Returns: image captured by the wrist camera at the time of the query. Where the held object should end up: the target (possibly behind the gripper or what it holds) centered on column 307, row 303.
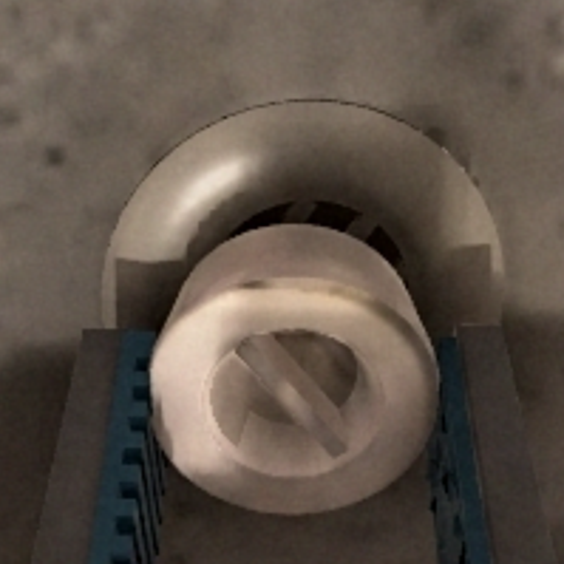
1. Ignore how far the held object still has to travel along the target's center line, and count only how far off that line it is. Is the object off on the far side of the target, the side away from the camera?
No
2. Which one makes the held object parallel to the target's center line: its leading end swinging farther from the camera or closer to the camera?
Farther
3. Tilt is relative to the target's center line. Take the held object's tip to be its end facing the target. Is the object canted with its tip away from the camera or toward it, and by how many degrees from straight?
Tip toward the camera, 9°
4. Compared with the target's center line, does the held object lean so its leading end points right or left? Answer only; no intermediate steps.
Right
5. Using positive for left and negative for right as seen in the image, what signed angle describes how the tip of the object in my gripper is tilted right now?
-6°
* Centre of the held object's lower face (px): (293, 324)
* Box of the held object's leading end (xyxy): [174, 219, 413, 420]
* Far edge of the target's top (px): (337, 471)
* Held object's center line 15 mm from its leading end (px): (293, 397)
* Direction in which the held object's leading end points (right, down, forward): [-0.02, -0.36, 0.93]
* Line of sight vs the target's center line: 25°
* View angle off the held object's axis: 35°
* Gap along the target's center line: 7.1 mm
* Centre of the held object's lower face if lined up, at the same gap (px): (311, 326)
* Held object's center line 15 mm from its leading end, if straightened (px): (302, 379)
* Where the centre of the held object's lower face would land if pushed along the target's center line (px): (290, 301)
